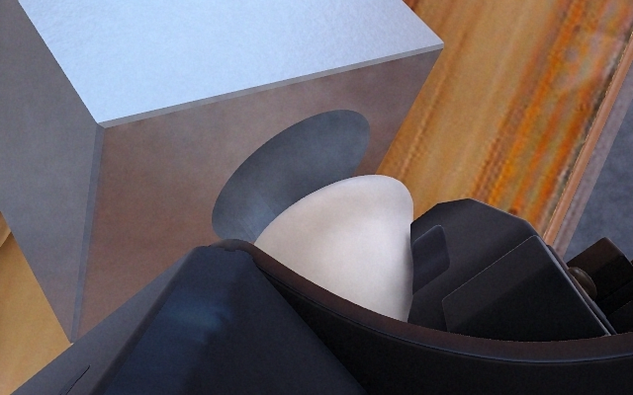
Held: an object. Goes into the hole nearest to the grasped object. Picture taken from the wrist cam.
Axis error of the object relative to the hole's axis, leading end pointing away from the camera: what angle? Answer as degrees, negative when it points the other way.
5
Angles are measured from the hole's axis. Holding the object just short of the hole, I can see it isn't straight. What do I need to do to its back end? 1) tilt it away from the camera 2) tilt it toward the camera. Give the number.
1
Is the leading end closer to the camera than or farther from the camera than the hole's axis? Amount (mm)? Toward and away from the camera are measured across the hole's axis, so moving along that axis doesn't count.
Farther, 6.8 mm
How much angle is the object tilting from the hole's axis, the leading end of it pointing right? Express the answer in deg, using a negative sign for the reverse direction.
7
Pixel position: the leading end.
[327, 231]
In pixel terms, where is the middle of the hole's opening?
[294, 180]
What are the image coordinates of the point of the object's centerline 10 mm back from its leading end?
[354, 278]
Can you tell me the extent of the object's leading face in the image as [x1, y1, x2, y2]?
[244, 170, 405, 283]
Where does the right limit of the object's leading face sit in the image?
[403, 184]
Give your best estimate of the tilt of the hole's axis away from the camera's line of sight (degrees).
64°
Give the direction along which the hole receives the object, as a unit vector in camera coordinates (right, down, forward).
[-0.56, -0.72, 0.41]
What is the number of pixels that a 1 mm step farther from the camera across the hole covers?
2.7
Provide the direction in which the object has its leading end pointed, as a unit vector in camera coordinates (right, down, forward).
[-0.44, -0.76, 0.48]
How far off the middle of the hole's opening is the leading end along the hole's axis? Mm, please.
8.1 mm
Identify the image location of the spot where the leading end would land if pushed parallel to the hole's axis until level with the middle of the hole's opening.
[300, 196]
